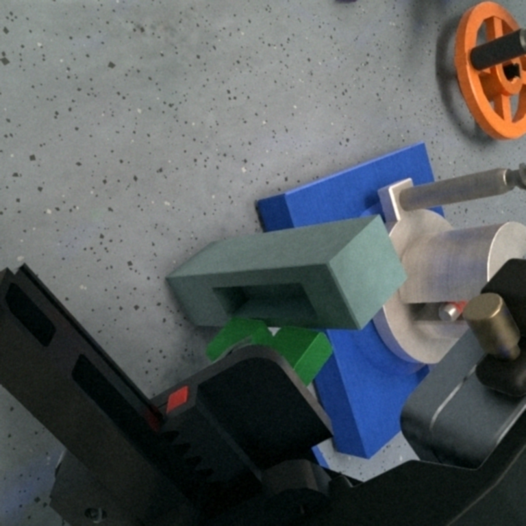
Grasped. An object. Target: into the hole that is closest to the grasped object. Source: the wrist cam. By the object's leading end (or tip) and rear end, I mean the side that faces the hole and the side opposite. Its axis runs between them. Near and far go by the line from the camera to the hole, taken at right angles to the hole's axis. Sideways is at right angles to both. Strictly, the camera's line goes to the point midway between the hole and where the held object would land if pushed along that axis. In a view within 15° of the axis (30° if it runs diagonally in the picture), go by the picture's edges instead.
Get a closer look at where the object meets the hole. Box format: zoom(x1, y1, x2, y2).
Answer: zoom(130, 230, 380, 480)
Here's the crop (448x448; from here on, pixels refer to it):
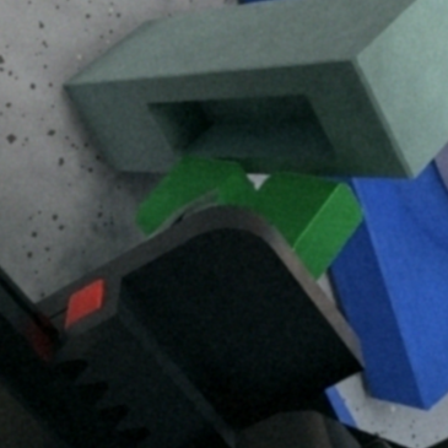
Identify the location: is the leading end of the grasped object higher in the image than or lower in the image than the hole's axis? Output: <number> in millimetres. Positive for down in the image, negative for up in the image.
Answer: 12.8
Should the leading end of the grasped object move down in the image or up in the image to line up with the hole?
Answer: Up
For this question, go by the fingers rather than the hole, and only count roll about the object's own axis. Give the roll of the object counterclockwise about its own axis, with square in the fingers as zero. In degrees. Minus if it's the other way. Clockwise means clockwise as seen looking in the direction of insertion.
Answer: -6
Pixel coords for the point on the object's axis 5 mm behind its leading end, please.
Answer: x=256, y=198
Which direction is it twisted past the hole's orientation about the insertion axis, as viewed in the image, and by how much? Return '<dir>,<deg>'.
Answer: clockwise,6
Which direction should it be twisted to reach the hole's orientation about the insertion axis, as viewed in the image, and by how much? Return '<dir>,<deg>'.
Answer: counterclockwise,6
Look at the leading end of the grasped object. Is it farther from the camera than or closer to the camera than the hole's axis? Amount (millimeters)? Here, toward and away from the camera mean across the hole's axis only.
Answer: 0.4 mm closer
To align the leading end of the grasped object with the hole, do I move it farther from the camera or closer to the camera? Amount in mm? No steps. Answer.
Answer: 0.4 mm farther
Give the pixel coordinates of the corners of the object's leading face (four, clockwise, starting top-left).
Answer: x=186, y=150, x=344, y=177, x=367, y=215, x=209, y=182
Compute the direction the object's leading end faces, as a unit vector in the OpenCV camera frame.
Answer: [0.59, -0.66, 0.47]
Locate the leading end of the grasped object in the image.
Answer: x=270, y=180
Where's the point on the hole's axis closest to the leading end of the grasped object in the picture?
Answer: x=226, y=135
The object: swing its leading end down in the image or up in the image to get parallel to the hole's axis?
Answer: Down
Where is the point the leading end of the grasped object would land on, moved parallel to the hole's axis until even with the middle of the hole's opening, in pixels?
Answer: x=277, y=173
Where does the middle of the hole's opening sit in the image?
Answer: x=234, y=128
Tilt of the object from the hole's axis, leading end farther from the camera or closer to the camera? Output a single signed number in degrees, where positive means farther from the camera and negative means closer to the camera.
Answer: -7
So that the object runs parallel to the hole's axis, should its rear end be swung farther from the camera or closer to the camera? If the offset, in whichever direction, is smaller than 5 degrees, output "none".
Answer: Closer
